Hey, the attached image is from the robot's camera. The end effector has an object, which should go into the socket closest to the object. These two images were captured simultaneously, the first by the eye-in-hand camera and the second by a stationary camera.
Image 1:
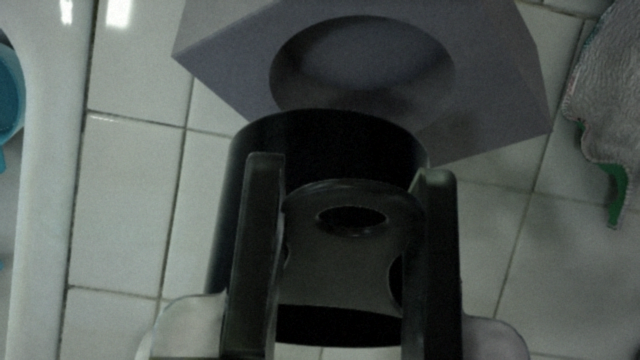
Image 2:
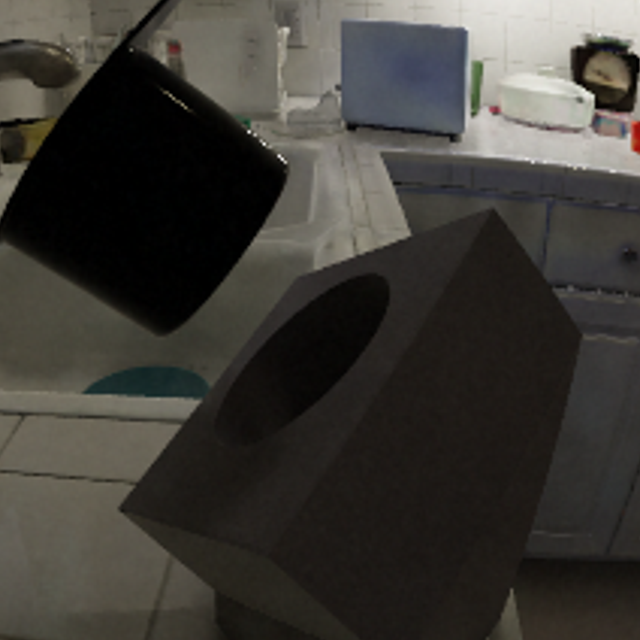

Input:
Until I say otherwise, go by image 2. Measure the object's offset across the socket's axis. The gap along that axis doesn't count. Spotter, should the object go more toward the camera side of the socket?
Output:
Yes

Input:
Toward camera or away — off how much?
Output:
10.4 mm away from the camera.

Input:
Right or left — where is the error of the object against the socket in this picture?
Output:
Right

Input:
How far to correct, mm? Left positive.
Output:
7.3 mm

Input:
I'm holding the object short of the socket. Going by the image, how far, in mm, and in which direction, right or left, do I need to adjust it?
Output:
7.3 mm, left

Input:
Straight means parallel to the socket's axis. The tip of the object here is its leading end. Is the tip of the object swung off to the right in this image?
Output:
Yes.

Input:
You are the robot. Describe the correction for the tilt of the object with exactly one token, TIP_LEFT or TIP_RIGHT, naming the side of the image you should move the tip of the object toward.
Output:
TIP_LEFT

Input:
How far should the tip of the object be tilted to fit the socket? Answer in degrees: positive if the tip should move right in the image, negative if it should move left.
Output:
-9°
